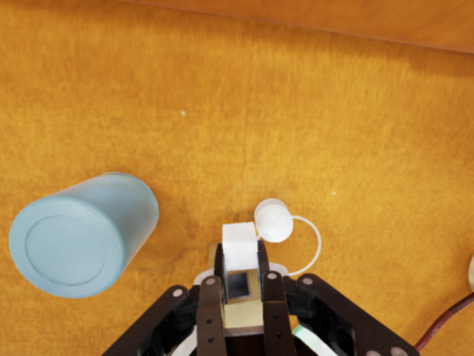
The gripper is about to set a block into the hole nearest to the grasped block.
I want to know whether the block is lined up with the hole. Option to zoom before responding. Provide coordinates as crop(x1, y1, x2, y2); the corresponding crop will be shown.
crop(170, 210, 300, 340)
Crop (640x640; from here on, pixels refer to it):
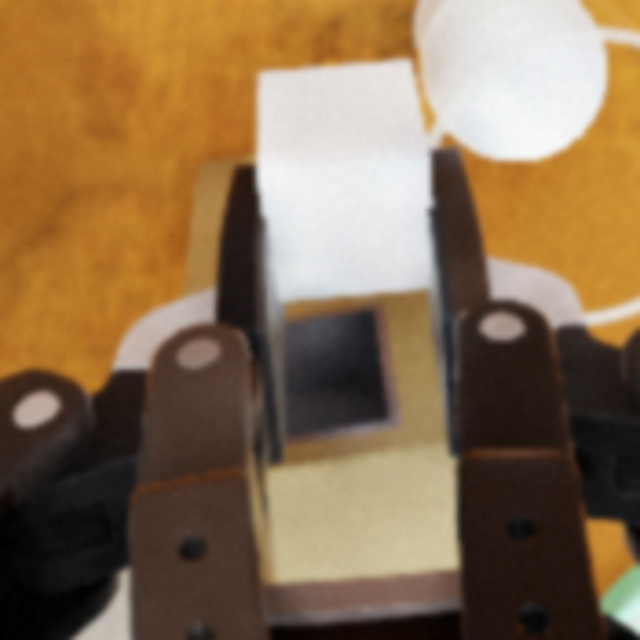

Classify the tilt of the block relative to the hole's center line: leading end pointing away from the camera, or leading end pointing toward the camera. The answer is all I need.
away

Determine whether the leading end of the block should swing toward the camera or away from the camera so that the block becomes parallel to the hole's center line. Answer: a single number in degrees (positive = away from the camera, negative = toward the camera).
-9

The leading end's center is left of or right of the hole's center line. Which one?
right

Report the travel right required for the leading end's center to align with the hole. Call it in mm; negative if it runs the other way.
-11

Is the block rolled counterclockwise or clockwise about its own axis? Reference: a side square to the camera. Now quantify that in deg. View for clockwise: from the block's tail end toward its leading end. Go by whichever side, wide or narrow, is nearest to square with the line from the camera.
0 deg
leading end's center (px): (349, 237)
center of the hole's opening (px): (302, 374)
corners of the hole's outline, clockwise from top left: (227, 333), (374, 309), (389, 420), (221, 448)
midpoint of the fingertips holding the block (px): (348, 215)
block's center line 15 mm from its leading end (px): (342, 161)
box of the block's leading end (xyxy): [271, 179, 436, 304]
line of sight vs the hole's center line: 51 deg
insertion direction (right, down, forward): [0.15, 0.95, 0.26]
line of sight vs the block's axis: 47 deg
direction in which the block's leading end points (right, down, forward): [0.07, 0.91, 0.40]

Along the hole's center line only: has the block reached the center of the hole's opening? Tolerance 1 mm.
no
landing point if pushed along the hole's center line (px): (370, 364)
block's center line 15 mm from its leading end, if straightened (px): (334, 153)
